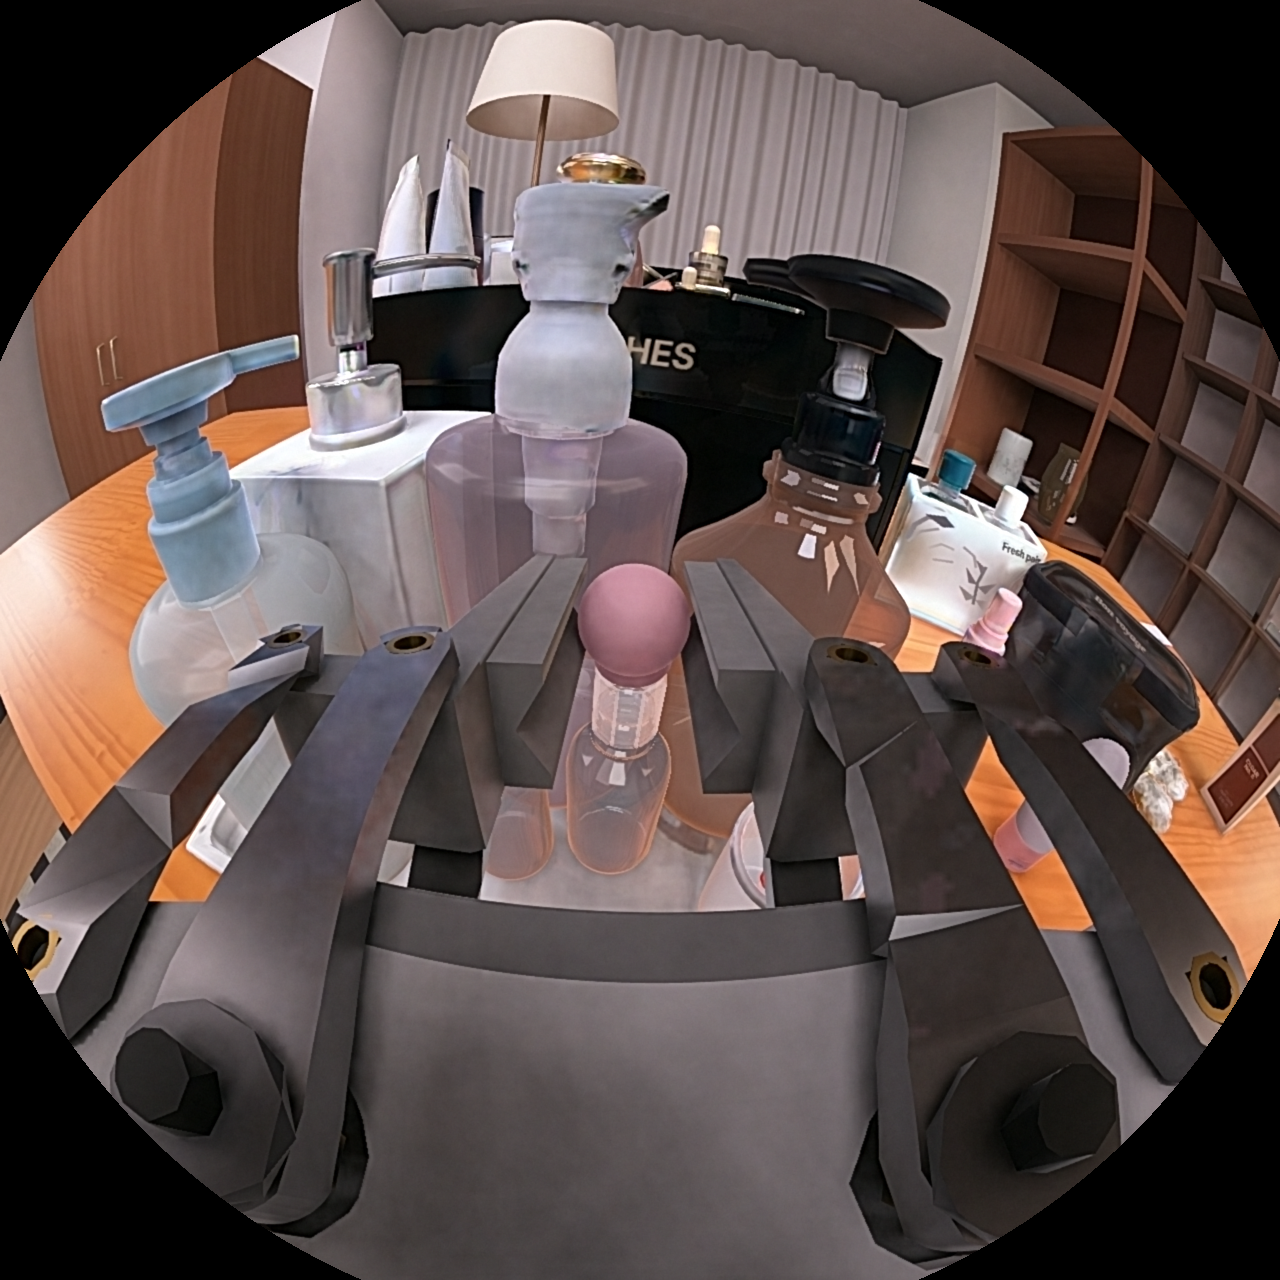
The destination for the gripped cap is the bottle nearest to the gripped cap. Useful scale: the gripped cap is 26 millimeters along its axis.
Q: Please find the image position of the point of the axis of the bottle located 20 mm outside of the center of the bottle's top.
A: (640, 602)

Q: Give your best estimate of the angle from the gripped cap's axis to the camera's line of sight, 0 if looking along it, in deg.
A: 39 degrees

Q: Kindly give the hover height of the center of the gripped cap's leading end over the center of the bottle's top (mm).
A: 2.0 mm

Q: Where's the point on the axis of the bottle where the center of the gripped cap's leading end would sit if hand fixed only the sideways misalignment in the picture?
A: (632, 662)

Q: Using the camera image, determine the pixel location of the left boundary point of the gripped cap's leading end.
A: (594, 652)

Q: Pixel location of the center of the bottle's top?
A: (631, 668)

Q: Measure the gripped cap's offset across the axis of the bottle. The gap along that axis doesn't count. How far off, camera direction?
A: 2.3 mm too far from the camera.

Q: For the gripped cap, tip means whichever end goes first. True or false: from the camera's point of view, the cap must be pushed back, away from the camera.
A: False

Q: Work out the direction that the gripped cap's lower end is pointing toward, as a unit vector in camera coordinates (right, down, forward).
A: [-0.03, 0.66, 0.75]

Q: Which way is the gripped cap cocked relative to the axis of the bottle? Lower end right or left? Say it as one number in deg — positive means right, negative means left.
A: 4

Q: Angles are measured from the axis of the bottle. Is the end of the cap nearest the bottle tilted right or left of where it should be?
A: right

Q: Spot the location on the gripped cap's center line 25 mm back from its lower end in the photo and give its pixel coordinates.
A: (635, 580)

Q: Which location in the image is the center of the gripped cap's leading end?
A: (633, 656)

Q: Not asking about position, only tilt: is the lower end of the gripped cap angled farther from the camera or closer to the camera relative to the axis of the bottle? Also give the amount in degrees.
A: farther, 10 degrees

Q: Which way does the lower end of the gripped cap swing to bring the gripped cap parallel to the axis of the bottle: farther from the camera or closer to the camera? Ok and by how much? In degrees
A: closer, 10 degrees

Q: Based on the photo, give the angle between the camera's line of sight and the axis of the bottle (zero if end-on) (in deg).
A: 47 degrees
